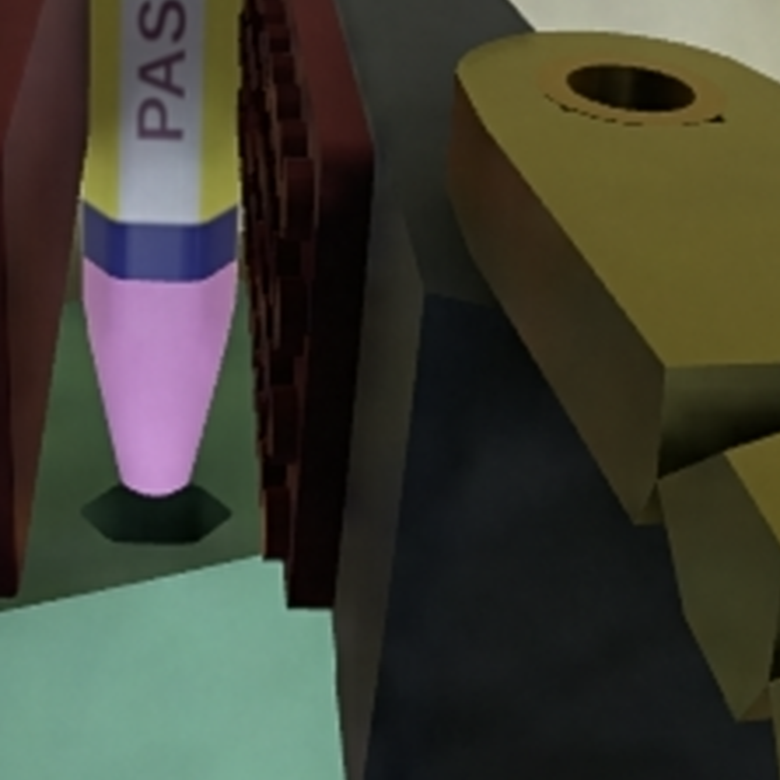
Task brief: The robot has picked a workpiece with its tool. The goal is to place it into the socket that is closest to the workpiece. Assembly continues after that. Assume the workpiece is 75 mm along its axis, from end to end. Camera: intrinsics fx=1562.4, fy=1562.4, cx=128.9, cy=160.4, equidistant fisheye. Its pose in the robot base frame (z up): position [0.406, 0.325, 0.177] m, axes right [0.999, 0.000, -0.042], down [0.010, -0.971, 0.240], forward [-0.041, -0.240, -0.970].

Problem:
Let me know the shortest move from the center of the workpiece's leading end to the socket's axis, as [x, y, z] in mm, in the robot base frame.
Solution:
[0.0, 0.0, -3.1]
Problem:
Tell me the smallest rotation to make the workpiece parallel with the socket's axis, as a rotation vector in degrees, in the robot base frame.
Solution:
[-4, 0, 1]
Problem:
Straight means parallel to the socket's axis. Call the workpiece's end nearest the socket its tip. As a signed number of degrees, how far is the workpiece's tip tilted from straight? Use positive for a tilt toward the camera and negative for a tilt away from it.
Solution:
-4.3°
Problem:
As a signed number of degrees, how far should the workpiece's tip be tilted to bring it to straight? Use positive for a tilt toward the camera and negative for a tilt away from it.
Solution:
+4.3°
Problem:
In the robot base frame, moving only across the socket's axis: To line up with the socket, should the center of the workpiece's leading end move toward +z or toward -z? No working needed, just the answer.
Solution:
-z
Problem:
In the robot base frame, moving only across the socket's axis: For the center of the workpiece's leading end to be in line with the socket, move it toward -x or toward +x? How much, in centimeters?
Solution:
0.0 cm
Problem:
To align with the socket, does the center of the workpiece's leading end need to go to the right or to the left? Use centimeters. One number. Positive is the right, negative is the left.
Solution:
0.0
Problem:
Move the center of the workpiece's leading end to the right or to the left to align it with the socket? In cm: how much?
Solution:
0.0 cm
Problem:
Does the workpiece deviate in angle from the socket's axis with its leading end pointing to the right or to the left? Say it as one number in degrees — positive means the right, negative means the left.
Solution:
-0.8
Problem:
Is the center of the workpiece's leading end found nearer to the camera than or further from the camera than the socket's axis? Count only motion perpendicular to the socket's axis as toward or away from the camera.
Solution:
Nearer
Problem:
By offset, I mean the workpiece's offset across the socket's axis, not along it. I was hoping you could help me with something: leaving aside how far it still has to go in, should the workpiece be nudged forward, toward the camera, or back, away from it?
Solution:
back
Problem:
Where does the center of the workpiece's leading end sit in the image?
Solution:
(154,483)
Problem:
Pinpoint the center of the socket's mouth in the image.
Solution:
(155,512)
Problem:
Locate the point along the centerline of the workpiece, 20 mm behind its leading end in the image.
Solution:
(160,247)
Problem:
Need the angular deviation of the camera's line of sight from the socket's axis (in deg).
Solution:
63.2°
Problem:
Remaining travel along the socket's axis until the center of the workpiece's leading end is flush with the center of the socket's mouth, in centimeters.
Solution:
0.4 cm
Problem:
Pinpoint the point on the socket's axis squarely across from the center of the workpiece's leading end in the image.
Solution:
(156,467)
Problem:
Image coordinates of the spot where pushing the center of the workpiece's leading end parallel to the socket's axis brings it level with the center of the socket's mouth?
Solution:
(154,529)
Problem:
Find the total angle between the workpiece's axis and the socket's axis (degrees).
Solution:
4.4°
